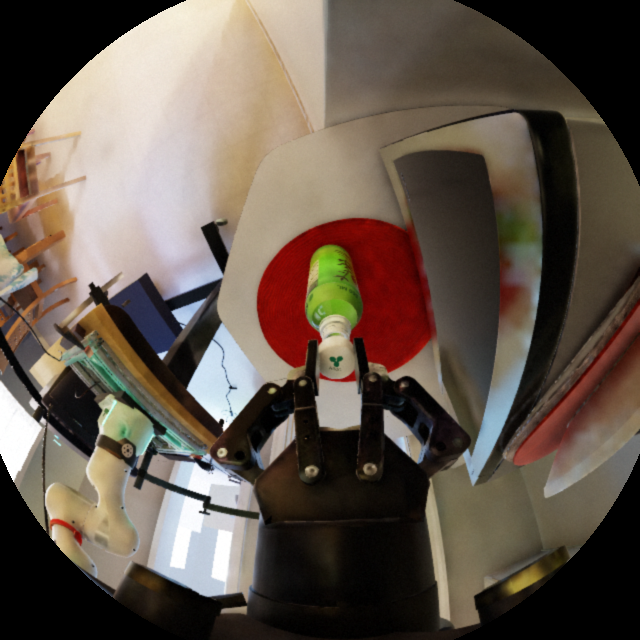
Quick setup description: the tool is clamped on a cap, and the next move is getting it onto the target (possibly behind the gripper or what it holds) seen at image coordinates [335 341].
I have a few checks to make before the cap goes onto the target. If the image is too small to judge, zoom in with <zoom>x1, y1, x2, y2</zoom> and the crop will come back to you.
<zoom>280, 270, 400, 390</zoom>
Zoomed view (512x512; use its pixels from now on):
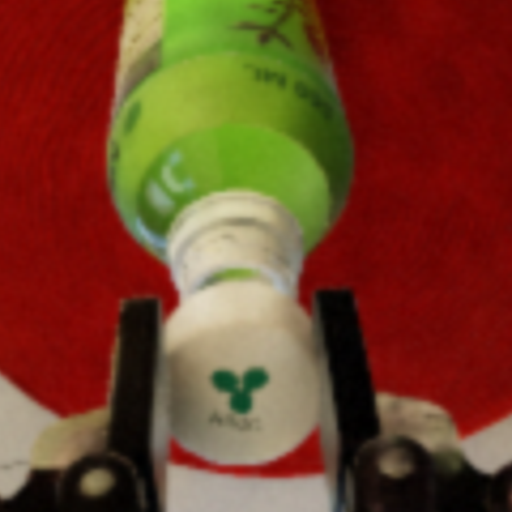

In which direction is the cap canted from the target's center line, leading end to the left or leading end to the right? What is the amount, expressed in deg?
0 degrees

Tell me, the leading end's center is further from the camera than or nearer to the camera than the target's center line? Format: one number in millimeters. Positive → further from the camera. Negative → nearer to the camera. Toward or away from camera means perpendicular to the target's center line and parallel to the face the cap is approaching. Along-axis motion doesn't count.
-14.7

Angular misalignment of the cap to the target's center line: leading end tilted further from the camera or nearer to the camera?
further

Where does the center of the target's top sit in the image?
(238, 305)

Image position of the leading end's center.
(239, 351)

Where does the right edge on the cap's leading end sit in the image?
(318, 347)

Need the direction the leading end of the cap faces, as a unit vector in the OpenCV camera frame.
[0.04, -0.33, 0.94]

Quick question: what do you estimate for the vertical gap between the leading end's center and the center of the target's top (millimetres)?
30.9 mm

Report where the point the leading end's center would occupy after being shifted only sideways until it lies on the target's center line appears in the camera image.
(244, 406)

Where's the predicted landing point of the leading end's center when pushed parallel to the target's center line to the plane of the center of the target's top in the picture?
(233, 252)
